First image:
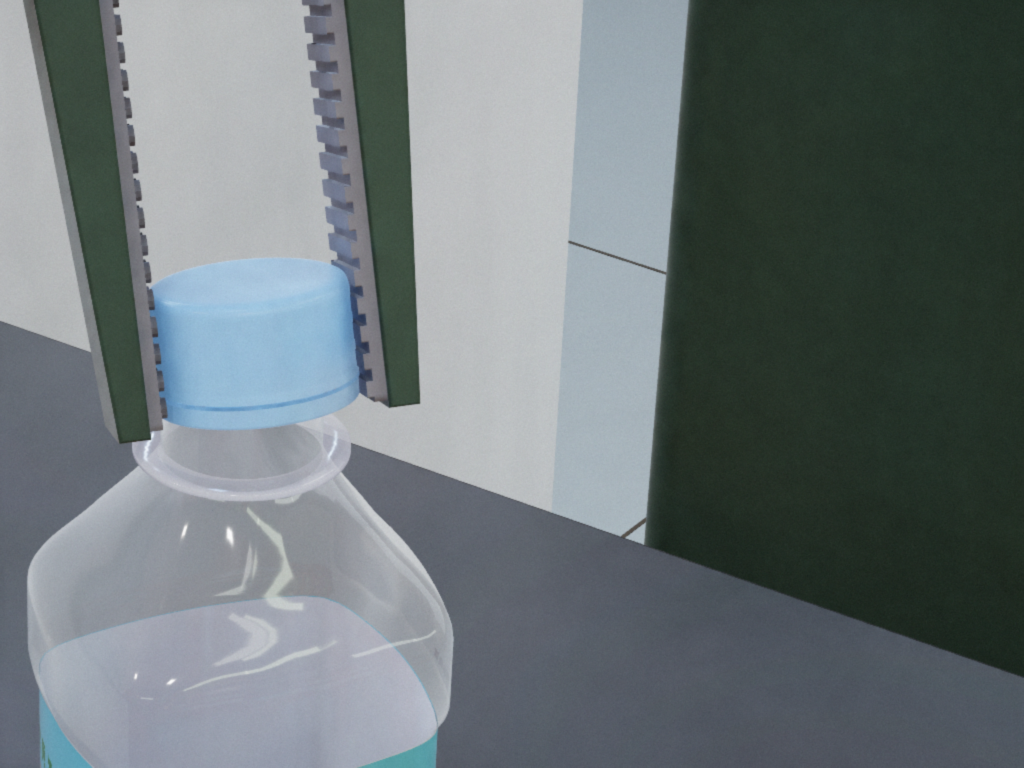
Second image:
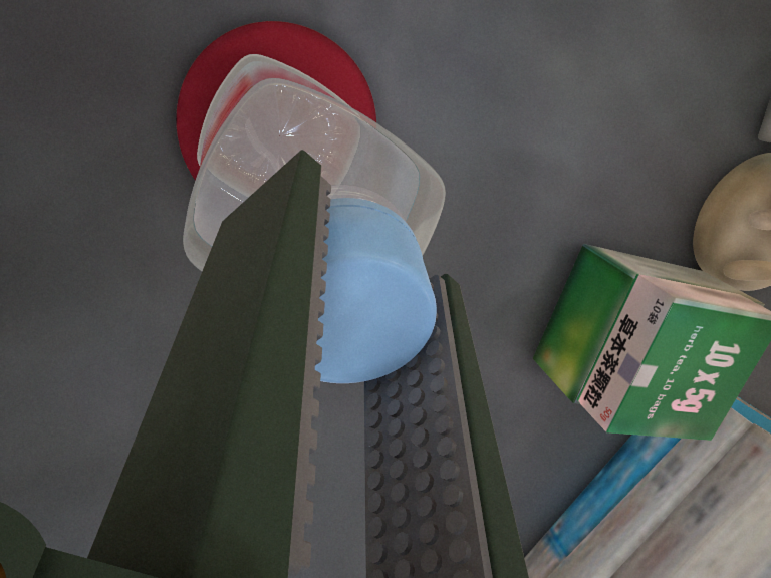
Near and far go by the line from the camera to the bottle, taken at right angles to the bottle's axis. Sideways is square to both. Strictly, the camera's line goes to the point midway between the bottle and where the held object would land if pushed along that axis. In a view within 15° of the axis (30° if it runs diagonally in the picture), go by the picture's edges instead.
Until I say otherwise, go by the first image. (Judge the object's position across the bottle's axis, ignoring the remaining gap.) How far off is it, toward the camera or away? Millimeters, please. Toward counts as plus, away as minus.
+0.8 mm
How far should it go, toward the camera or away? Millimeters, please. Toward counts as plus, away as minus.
-0.8 mm
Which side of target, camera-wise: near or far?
Near.
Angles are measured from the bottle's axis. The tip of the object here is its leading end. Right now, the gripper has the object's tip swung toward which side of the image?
Right
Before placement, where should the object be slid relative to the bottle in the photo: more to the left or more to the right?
It should be slid more to the left.
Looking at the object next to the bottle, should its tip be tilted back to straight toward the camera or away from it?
Its tip should be tilted back away from the camera.
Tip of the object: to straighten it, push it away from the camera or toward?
Away
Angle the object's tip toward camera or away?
away
